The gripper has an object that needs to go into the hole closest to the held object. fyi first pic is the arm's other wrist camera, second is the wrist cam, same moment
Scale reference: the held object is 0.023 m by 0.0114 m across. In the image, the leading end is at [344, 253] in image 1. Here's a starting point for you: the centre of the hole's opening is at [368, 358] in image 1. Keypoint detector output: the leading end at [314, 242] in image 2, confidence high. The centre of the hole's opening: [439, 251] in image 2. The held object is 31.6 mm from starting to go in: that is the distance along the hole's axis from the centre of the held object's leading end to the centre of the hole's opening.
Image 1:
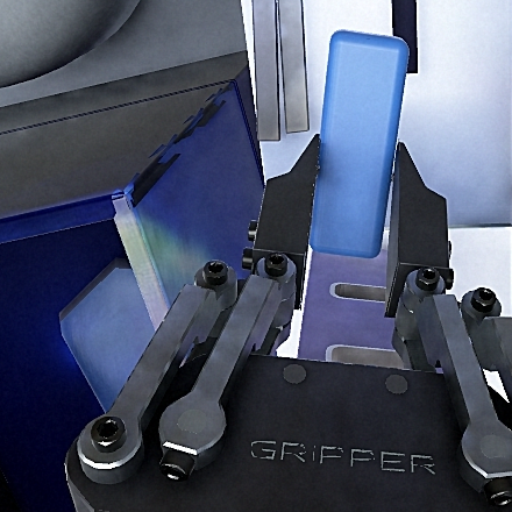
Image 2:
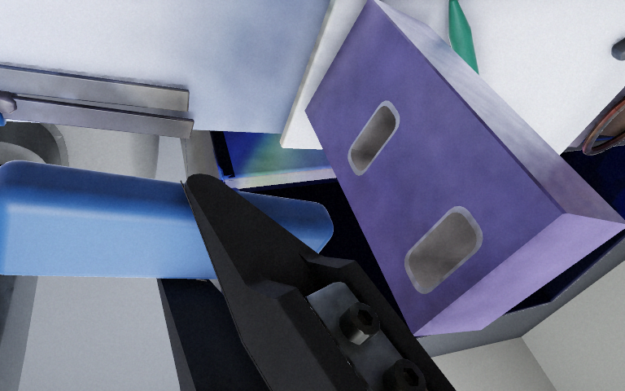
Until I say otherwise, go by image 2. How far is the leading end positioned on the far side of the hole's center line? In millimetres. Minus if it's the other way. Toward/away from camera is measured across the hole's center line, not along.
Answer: 14.7
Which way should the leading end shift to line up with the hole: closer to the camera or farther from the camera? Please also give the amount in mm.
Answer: 14.7 mm closer
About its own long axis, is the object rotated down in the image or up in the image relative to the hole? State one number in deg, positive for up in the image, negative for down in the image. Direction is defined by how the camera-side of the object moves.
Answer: 1
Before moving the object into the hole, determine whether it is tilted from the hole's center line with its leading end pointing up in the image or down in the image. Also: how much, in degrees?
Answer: 1° down
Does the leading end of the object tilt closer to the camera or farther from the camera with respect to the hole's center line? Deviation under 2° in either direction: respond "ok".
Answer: ok
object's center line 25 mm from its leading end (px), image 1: [353, 177]
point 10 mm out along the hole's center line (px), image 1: [372, 331]
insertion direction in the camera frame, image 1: [-0.12, 0.93, 0.34]
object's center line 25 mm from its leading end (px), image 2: [223, 235]
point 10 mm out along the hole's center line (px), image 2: [414, 249]
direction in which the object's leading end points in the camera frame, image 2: [0.83, 0.13, 0.54]
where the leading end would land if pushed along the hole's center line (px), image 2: [400, 248]
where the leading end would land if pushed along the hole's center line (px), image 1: [333, 340]
